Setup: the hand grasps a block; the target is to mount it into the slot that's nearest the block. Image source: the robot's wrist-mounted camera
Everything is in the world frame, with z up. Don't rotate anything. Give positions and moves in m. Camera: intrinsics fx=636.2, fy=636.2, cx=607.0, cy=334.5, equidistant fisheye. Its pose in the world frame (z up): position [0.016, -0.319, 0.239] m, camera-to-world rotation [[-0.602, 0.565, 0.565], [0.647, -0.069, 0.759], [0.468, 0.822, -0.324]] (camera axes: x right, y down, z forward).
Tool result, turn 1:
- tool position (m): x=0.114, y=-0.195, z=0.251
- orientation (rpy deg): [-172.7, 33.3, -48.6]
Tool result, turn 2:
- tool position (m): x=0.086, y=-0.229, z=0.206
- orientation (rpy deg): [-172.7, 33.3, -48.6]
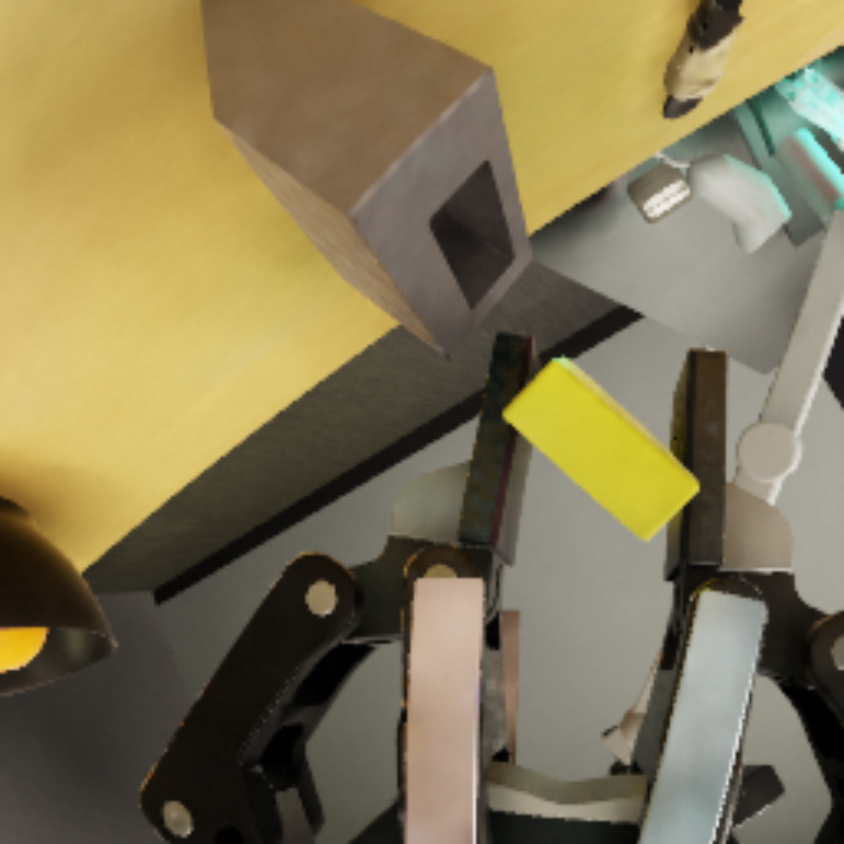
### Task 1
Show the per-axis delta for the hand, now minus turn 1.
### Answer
x=-0.028, y=-0.034, z=-0.045
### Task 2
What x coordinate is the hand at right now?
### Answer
0.086
